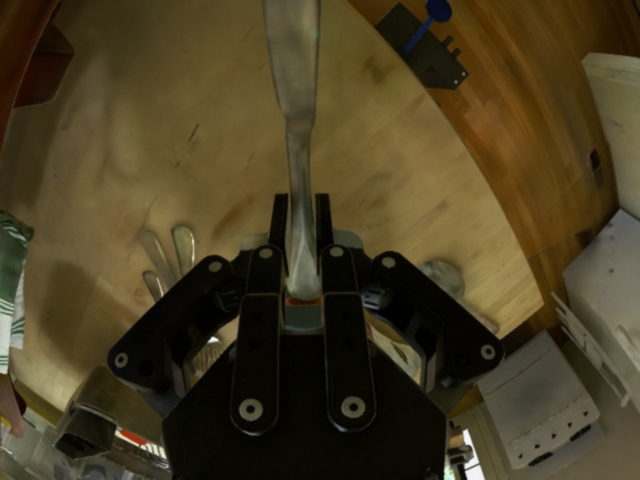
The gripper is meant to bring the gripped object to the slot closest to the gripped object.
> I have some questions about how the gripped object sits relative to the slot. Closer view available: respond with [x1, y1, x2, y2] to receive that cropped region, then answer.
[200, 130, 430, 360]
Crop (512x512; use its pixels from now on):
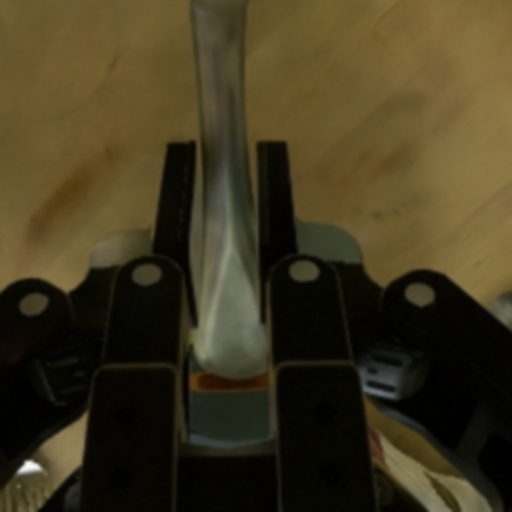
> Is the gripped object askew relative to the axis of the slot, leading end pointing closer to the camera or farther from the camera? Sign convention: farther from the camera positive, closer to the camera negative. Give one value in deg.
12
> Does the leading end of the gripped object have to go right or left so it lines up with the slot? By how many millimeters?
0.3 mm left
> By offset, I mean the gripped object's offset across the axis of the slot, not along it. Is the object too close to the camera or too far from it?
Too close
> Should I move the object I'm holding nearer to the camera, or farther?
I should move it farther.
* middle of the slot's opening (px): (239, 380)
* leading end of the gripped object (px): (240, 376)
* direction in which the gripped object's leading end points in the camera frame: [0.01, 0.75, 0.67]
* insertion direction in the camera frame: [0.01, 0.87, 0.50]
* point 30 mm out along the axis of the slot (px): (235, 307)
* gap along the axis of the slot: 12.2 mm
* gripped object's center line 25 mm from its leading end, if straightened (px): (236, 310)
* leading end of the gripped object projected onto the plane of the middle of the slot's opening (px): (241, 404)
